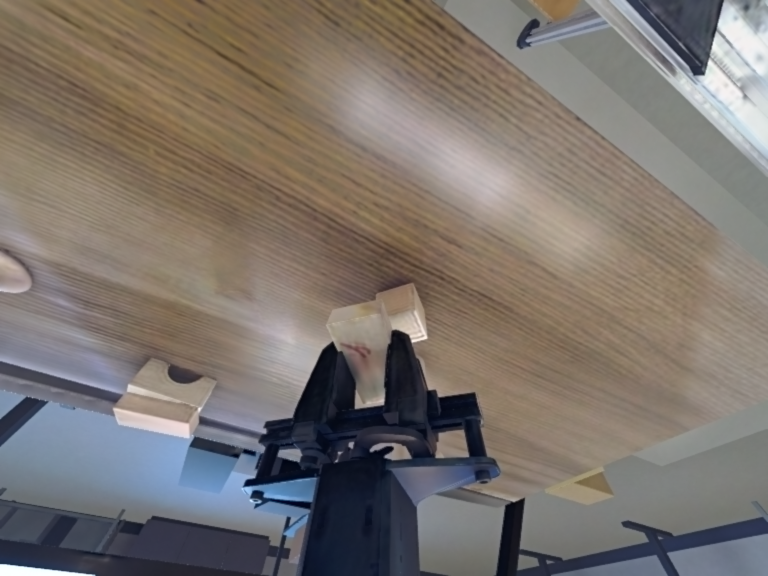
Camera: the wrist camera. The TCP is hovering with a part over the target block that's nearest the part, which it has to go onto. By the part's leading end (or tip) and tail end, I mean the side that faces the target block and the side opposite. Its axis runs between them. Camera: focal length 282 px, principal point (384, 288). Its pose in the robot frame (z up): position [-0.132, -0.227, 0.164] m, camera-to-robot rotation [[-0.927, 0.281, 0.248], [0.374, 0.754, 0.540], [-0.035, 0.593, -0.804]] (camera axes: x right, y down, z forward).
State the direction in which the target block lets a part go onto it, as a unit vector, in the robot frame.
[0.00, 0.00, -1.00]

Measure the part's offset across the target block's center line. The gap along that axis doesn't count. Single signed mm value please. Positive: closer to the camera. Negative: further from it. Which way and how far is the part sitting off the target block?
8

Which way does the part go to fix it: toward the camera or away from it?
Away from the camera, 8 mm.

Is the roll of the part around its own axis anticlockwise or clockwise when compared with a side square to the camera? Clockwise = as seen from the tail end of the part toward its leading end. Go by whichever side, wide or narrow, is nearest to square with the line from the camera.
anticlockwise

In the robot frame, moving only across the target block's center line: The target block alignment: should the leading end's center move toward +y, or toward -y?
+y

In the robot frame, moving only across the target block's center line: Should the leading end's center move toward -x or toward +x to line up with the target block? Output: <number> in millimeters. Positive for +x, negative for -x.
-13

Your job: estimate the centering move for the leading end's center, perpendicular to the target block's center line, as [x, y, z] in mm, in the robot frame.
[-12.6, 14.0, 0.0]

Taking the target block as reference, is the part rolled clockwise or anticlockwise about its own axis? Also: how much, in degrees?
clockwise, 5°

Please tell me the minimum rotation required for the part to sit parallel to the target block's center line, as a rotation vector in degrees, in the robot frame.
[-8, 1, 0]

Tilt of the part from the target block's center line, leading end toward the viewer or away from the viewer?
away

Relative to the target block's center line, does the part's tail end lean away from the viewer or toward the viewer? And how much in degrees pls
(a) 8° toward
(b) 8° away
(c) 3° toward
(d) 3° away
a

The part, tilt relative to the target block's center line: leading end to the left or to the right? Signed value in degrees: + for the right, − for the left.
2

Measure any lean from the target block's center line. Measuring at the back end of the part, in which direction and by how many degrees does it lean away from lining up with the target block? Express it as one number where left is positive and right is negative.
+2°

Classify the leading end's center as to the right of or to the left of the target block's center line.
left

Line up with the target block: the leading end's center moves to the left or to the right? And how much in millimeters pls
right, 17 mm

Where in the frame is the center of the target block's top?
(401, 330)

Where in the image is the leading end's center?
(373, 346)

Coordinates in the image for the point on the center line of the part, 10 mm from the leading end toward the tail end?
(371, 357)

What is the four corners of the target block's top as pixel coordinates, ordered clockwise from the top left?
(372, 320), (415, 309), (428, 339), (389, 348)

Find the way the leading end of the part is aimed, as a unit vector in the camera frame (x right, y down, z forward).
[0.07, -0.47, 0.88]

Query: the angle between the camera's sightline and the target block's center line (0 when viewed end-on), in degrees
45°

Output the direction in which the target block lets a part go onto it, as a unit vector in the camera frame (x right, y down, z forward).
[0.04, -0.59, 0.80]
